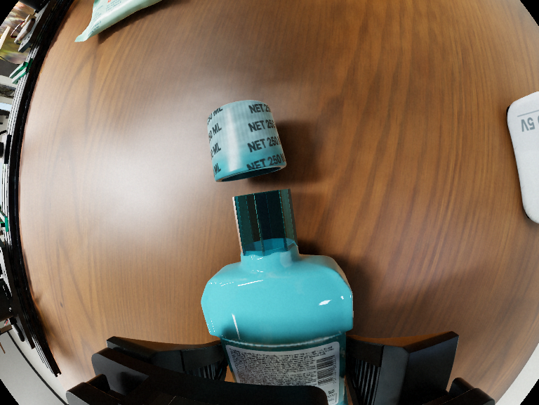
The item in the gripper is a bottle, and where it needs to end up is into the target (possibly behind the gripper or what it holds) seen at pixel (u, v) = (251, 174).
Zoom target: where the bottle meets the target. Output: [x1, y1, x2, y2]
[110, 115, 400, 405]
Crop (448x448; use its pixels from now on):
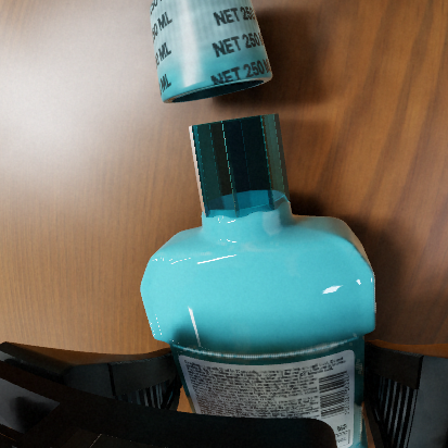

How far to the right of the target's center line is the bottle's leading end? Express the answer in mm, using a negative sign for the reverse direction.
2

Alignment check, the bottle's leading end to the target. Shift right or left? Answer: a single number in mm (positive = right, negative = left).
-2

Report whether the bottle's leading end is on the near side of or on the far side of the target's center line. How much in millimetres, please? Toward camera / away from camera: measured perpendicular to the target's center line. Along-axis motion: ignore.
Hard to tell from this view: probably between 5 mm to the near side and 8 mm to the far side. I'd look again from closer, or from another side.

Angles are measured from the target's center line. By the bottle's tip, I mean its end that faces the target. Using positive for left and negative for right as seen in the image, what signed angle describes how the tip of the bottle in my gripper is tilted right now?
-4.1°

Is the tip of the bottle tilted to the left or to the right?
The tip is tilted to the right.

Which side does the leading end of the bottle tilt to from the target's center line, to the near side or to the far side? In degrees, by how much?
far side, 0.4 degrees

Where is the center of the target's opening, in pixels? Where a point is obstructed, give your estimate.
(217, 91)

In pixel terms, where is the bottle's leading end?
(232, 119)

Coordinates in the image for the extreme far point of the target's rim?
(219, 95)

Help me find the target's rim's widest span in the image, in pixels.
95 px

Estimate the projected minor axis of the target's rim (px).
10 px

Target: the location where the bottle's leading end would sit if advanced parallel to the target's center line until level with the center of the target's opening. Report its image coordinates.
(225, 90)

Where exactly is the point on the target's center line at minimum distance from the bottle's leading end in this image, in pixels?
(224, 121)
